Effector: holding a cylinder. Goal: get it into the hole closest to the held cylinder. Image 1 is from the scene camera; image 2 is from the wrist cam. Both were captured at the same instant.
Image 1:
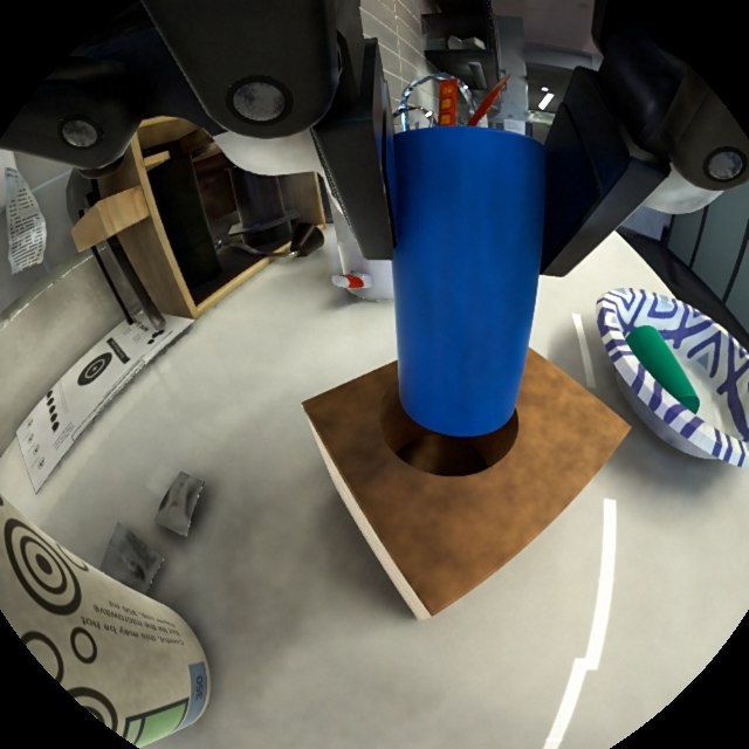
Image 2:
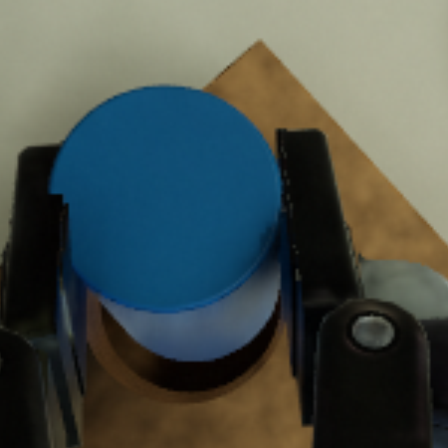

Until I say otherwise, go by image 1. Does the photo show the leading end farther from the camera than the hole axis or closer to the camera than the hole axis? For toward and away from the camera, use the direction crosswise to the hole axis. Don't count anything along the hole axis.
Farther
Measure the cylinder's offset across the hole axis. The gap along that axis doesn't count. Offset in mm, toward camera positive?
-4.1 mm
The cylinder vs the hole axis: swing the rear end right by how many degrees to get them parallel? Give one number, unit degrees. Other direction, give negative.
+1
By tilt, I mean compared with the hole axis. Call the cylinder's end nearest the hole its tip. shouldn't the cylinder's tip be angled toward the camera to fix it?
no
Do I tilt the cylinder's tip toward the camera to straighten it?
No.
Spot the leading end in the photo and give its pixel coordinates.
(457, 395)
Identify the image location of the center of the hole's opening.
(449, 412)
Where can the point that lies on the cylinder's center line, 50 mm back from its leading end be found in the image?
(468, 188)
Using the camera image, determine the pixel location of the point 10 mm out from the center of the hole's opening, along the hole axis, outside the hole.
(453, 385)
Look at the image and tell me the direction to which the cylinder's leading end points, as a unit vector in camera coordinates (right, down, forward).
[0.07, 0.83, 0.56]
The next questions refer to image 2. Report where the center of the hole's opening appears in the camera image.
(184, 298)
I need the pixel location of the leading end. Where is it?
(193, 274)
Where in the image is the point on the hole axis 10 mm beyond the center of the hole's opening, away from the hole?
(181, 297)
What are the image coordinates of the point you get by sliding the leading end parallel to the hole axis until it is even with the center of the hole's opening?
(193, 275)
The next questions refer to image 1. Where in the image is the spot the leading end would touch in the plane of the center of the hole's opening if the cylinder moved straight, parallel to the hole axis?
(456, 401)
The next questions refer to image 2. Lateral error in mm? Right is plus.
1.6 mm
